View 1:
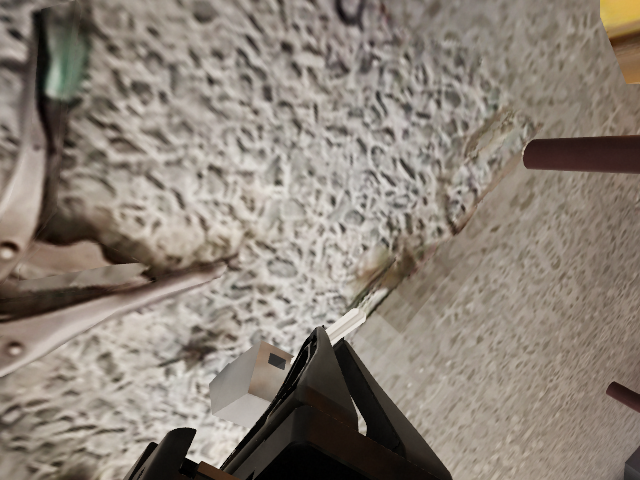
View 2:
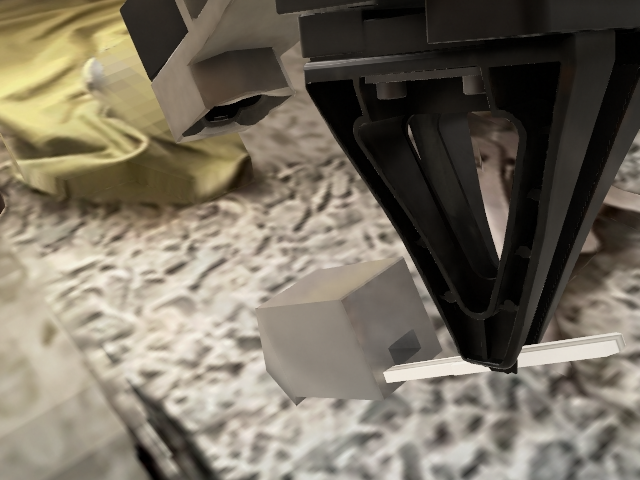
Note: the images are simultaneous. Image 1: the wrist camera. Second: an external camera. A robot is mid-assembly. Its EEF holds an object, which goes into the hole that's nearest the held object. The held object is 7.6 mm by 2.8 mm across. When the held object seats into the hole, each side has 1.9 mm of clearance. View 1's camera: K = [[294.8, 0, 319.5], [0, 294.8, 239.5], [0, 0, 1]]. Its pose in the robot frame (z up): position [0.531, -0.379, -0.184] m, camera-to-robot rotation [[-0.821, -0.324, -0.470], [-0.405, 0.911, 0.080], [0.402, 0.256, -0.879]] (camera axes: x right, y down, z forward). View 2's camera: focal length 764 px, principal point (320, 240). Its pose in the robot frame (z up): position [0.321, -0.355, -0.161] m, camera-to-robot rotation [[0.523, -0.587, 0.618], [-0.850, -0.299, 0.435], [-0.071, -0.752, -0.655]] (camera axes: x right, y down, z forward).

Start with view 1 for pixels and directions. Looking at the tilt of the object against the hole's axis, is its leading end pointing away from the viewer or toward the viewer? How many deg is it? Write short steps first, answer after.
If it were straight, the object would be seen about 41° from end-on
It's seen about 34° from end-on
Its back end leans 41 - 34 = 7° toward the viewer, so its leading end points away from the viewer
Answer: 7° away
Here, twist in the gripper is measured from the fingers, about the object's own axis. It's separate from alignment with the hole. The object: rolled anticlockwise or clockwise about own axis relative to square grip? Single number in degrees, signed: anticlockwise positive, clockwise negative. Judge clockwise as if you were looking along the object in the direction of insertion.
1
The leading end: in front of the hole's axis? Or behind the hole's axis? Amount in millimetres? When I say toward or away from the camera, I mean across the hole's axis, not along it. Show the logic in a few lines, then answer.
View 1: leading end at (294, 363), hole at (277, 361)
View 2: leading end at (389, 374), hole at (405, 348)
Let g be the gap along the axis, d the offset away from view 1's camera, and s the offset downward in view 1
s ≈ 6.1 mm
In view 1 it looks 8.0 mm out along the axis: 0.62 g + 0.78 d - 0.02 s = 8.0
In view 2 it looks -4.5 mm out along the axis: 0.7 g - 0.19 d - 0.69 s = -4.5
Solving: g = 2.0 mm, d = 8.8 mm
Answer: 8.8 mm behind
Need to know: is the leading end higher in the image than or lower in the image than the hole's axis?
Lower
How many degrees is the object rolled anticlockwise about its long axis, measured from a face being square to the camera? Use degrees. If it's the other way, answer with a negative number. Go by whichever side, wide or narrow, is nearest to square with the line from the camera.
32
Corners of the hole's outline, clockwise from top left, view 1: (270, 352), (286, 359), (284, 370), (267, 363)
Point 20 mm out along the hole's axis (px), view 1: (297, 348)
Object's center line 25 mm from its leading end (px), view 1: (315, 347)
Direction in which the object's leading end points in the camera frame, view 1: [-0.52, 0.61, 0.60]
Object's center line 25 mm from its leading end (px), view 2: (463, 364)
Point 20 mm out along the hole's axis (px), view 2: (458, 346)
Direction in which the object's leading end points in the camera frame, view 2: [-0.67, 0.22, 0.70]
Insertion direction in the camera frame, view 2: [-0.62, 0.13, 0.78]
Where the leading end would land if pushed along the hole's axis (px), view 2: (384, 374)
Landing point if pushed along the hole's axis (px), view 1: (292, 364)
